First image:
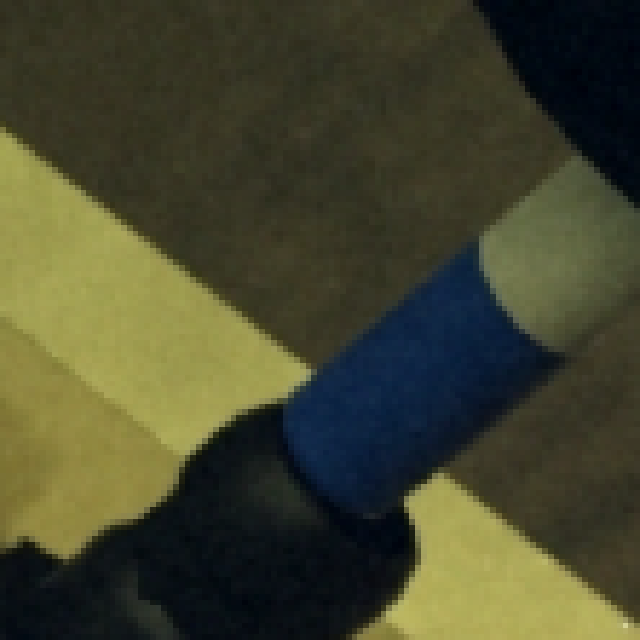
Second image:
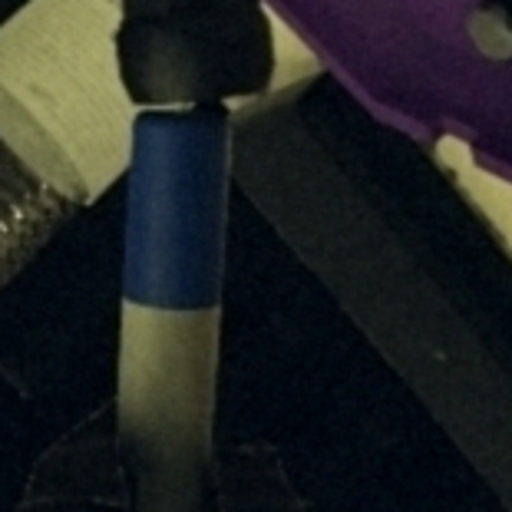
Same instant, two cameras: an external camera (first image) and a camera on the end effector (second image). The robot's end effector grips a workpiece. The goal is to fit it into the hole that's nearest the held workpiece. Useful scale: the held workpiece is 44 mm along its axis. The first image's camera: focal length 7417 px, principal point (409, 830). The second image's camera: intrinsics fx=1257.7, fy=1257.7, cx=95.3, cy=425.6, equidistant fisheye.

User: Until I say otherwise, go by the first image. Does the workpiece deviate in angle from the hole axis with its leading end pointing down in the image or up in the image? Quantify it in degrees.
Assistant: Up, 1°

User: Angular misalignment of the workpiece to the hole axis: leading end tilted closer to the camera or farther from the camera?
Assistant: Farther

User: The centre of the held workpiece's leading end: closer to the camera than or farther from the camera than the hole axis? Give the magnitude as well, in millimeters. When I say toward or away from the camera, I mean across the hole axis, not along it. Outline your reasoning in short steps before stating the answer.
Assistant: The first image: leading end at (332, 459), hole at (345, 485)
The second image: leading end at (182, 112), hole at (200, 96)
Let g be the gap along the axis, d the offset away from the first image's camera, and s the offset downward in the first image
s ≈ -1.6 mm
In the first image it looks 0.4 mm out along the axis: 0.94 g + 0.35 d = 0.4
In the second image it looks -1.8 mm across the axis (right is positive): 1.0 d - 0.06 s = -1.8
Solving: g = 1.1 mm, d = -1.9 mm
Answer: Closer, 1.9 mm
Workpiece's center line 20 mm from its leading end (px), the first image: (575, 259)
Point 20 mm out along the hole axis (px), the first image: (601, 266)
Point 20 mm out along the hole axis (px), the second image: (226, 312)
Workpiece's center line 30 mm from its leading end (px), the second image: (163, 434)
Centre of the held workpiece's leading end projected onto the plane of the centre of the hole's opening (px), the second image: (180, 99)
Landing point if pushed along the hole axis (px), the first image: (318, 471)

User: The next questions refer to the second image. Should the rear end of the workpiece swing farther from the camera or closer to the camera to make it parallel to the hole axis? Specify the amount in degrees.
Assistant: 0°

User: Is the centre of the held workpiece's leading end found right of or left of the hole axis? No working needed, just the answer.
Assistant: Left
